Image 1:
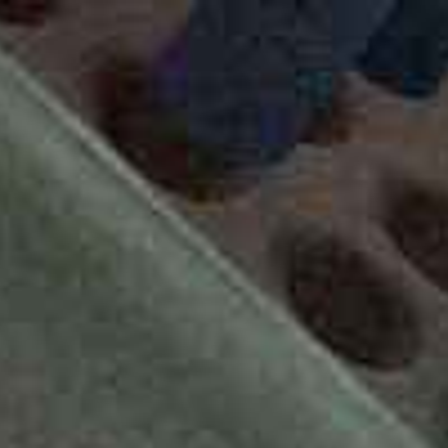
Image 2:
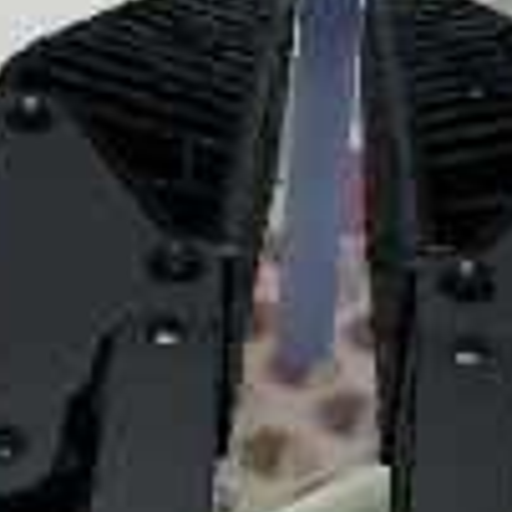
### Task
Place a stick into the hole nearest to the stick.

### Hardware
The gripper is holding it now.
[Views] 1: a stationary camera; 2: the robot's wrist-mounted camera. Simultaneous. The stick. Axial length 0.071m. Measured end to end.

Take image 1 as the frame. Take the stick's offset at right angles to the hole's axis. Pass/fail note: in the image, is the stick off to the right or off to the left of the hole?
Off to the right
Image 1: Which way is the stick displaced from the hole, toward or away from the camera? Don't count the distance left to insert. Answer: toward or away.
away
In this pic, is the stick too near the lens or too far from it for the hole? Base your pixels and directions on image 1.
Too far
